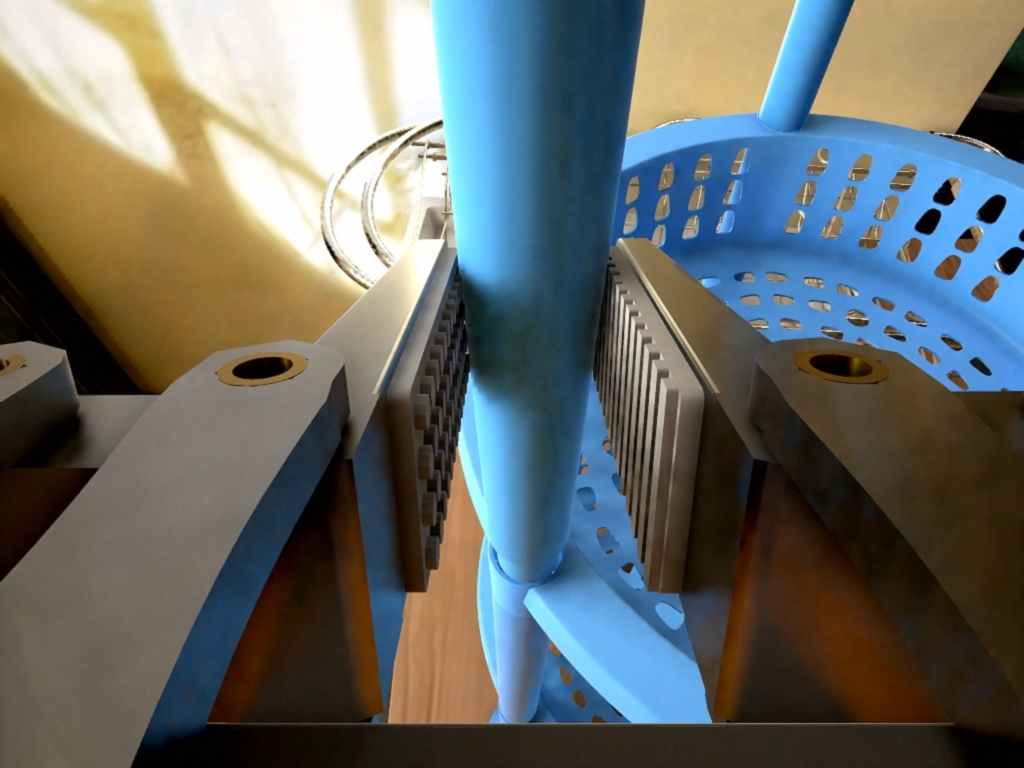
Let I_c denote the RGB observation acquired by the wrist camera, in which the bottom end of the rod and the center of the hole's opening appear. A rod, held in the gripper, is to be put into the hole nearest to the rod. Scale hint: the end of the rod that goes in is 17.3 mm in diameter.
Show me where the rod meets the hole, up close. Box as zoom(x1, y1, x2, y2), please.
zoom(410, 490, 600, 680)
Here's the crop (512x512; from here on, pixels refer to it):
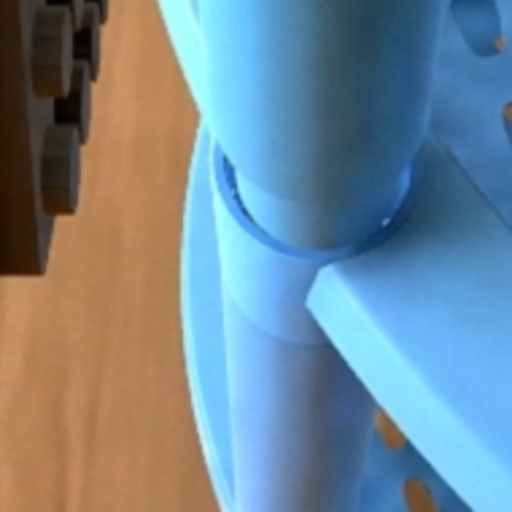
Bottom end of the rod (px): (318, 172)
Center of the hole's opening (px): (318, 156)
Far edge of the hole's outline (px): (323, 71)
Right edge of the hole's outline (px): (410, 163)
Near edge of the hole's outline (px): (312, 247)
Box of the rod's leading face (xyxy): [236, 95, 401, 253]
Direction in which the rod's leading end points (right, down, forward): [0.01, 0.58, 0.81]
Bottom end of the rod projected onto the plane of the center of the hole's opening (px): (318, 177)
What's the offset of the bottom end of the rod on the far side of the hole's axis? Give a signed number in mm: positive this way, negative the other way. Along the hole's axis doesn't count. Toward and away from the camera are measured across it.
-2.2
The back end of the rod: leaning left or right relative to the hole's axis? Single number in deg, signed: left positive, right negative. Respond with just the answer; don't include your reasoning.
1
